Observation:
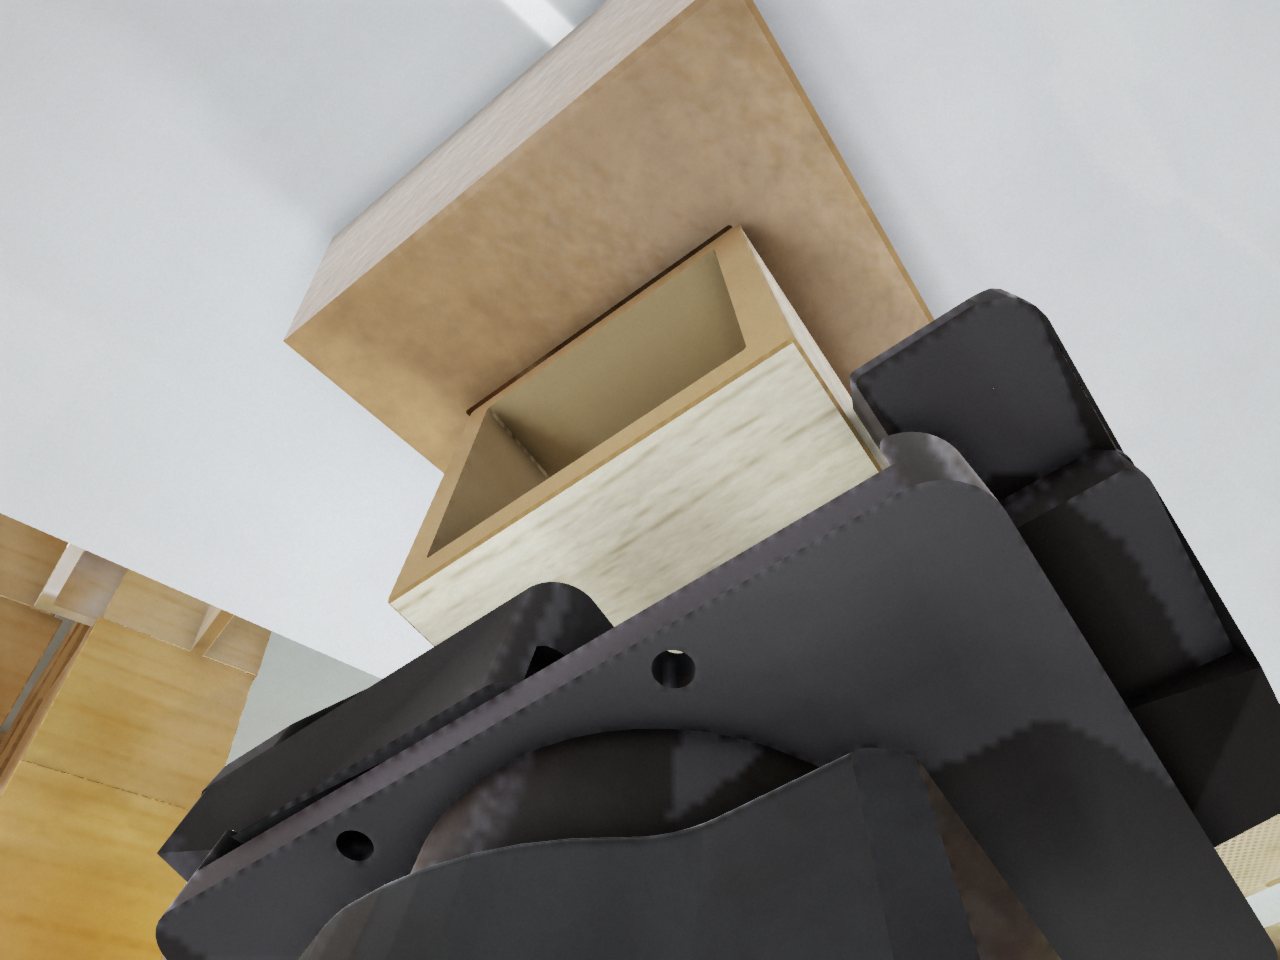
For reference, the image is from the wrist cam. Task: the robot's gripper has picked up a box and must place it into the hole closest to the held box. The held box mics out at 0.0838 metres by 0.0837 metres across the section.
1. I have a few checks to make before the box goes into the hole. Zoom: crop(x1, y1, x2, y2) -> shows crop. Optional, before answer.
crop(240, 150, 980, 890)
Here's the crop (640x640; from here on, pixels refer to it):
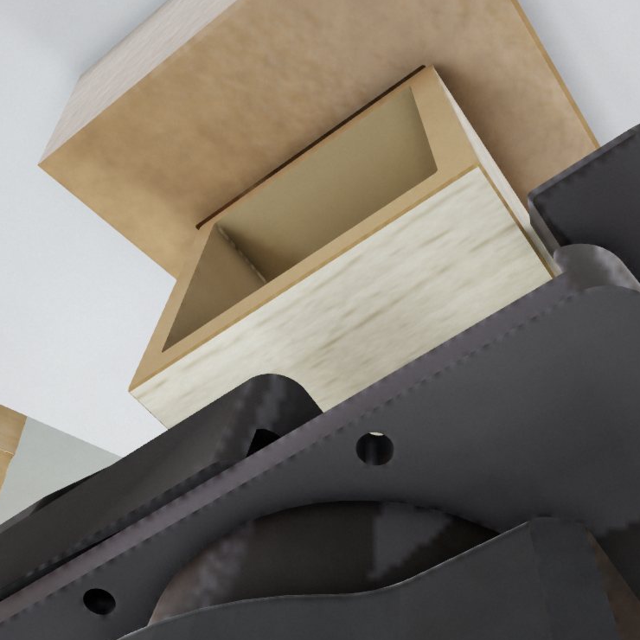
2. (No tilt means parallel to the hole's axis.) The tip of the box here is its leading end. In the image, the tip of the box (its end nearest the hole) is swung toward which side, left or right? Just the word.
right
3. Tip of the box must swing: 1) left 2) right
1
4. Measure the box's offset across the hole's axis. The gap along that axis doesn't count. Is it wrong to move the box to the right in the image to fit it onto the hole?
Yes
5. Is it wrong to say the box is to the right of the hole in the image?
No
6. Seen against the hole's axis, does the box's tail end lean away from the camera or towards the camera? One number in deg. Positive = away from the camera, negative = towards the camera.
-12.5
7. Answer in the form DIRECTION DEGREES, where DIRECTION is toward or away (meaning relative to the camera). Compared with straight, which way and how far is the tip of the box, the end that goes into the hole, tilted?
away 12.5
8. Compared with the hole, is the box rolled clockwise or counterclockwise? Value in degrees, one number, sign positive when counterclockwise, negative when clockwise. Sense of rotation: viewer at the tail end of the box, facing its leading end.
-1.0
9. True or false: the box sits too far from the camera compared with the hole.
False
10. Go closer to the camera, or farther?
Farther.
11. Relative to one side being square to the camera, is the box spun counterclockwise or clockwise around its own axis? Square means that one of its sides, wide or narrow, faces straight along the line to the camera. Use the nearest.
counterclockwise
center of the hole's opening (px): [383, 241]
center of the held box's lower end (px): [389, 255]
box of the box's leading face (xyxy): [199, 62, 572, 405]
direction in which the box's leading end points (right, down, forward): [0.00, -0.47, 0.88]
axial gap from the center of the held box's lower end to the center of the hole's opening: 13.0 mm
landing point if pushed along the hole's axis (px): [384, 230]
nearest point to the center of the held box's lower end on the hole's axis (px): [388, 265]
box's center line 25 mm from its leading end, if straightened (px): [400, 308]
